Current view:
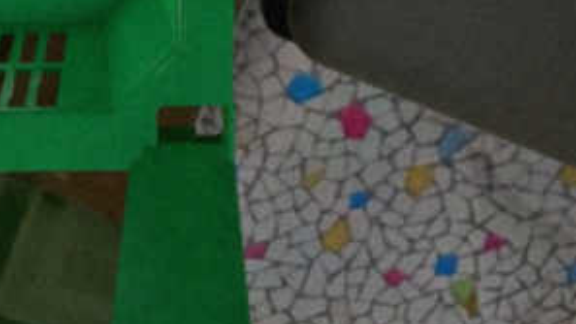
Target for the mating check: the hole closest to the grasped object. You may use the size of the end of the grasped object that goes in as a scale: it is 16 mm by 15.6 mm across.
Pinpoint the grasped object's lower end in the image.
(184, 181)
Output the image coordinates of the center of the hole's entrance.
(192, 140)
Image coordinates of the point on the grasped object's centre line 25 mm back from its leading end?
(184, 236)
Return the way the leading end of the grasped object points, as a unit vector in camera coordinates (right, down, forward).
[0.02, -0.46, 0.89]
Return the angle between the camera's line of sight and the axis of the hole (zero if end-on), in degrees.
20
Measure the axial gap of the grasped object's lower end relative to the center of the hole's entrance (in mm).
35.2
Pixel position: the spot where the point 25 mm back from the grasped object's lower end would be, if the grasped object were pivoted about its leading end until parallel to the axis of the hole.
(186, 235)
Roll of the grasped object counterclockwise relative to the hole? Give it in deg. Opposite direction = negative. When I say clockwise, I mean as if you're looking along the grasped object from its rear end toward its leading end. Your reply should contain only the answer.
1
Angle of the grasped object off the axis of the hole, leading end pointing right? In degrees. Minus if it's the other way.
1
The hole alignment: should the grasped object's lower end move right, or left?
Right
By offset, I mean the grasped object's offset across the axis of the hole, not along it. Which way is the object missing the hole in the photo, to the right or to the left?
It's missing it to the left.
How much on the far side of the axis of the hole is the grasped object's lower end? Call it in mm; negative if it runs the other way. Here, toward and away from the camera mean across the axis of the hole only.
-4.6
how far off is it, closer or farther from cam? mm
closer, 4.6 mm
